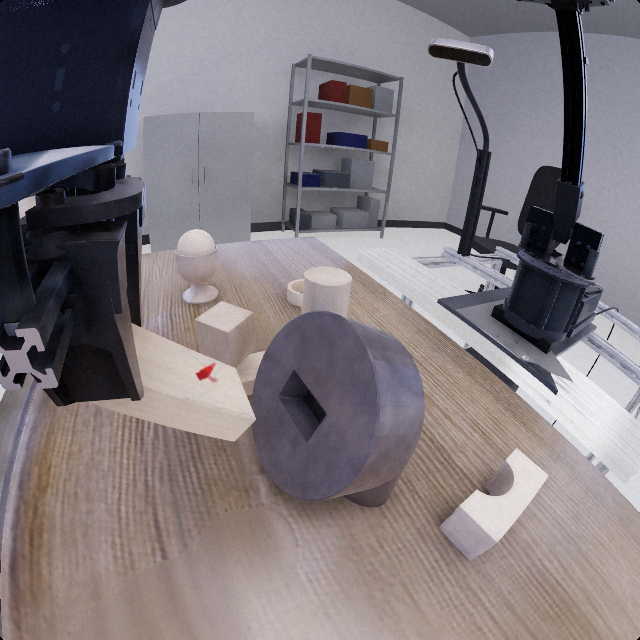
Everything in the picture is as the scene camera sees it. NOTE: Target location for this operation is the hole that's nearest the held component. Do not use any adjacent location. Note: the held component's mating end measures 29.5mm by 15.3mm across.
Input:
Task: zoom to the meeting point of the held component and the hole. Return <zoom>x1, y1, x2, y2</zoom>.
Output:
<zoom>80, 250, 360, 530</zoom>
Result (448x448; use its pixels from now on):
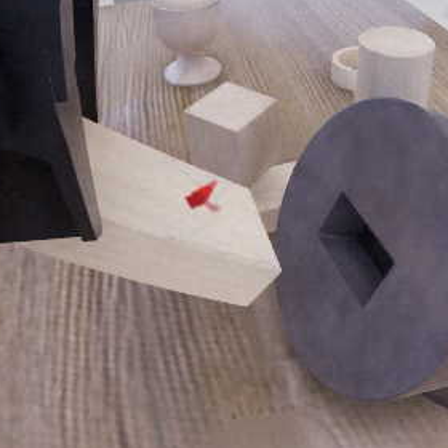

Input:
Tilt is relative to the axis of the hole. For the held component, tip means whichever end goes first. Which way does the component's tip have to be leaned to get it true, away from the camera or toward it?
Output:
Toward

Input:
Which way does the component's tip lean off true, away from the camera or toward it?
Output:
Away

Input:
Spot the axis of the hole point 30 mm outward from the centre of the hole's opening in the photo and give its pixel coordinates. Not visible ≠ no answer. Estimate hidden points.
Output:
[262, 239]

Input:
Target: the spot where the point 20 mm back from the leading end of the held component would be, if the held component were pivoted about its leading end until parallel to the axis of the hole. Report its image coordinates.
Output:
[176, 237]

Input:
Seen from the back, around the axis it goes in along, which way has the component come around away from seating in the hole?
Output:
Clockwise

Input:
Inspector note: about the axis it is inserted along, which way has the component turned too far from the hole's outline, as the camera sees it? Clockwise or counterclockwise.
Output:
clockwise

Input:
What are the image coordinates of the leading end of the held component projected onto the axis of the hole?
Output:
[253, 238]

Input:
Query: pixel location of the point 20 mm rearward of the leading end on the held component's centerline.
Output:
[183, 225]

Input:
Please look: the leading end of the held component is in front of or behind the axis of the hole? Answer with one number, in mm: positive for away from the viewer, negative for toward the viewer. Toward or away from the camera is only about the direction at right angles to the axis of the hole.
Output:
2.4

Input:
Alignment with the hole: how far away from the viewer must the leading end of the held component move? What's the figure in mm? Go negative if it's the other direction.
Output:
-2.4

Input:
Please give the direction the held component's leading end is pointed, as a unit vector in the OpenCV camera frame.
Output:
[0.60, 0.39, 0.69]

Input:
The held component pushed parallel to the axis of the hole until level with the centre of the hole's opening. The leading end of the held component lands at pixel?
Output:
[346, 253]

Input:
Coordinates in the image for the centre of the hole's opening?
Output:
[352, 247]

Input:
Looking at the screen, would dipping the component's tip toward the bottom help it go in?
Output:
No

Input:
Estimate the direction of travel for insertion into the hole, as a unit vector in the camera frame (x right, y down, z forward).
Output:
[0.73, 0.23, 0.64]

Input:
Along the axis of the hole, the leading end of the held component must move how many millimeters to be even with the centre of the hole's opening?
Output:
32.5 mm
